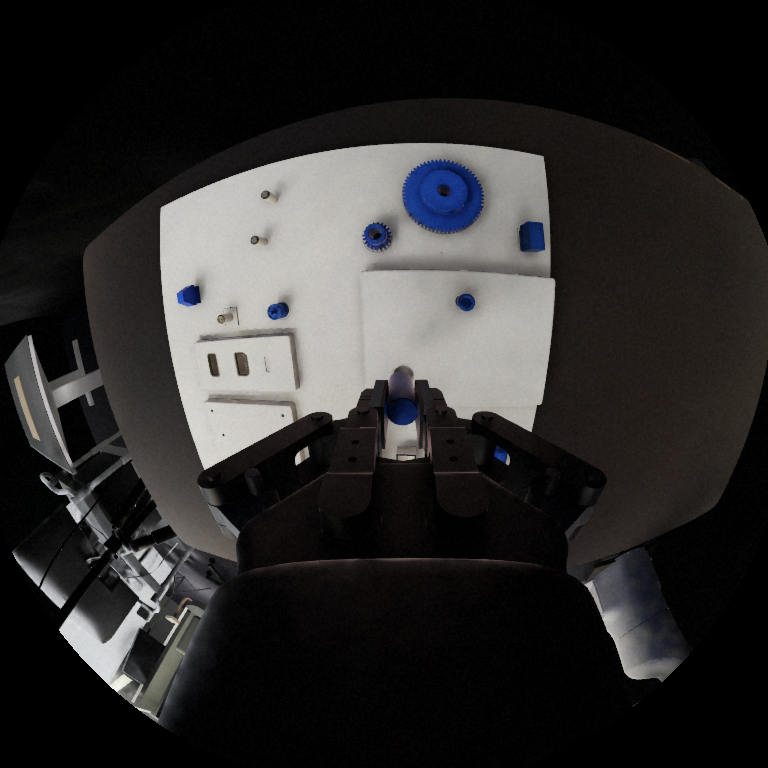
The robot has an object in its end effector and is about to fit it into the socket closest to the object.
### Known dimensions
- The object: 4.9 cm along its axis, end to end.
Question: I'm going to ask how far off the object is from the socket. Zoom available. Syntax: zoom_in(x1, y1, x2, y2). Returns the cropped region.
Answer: zoom_in(350, 320, 450, 420)
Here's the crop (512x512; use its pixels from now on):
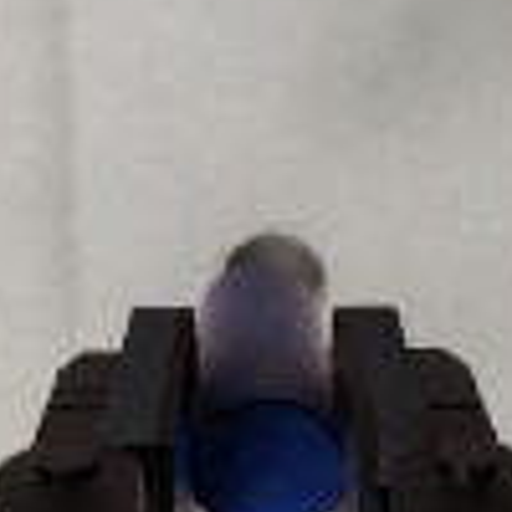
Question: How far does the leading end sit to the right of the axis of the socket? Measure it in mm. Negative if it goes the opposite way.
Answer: -1.2
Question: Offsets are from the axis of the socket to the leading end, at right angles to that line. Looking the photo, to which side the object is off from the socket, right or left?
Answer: Left
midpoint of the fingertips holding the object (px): (265, 415)
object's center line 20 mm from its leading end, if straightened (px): (249, 375)
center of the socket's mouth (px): (273, 286)
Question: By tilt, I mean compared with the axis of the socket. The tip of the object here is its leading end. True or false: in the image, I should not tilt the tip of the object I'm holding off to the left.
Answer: True
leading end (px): (259, 318)
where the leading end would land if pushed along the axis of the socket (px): (272, 247)
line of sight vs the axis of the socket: 18.4 deg
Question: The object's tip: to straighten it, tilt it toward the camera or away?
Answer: Toward, by 2.3°.
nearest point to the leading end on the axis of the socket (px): (261, 363)
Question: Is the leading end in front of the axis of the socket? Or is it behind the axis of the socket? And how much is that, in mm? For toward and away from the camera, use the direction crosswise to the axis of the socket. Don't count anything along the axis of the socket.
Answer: 6.2 mm in front
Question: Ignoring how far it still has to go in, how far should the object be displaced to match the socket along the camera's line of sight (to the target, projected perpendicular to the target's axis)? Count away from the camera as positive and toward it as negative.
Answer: +6.2 mm
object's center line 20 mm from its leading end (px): (263, 370)
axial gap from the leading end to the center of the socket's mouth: 32.6 mm
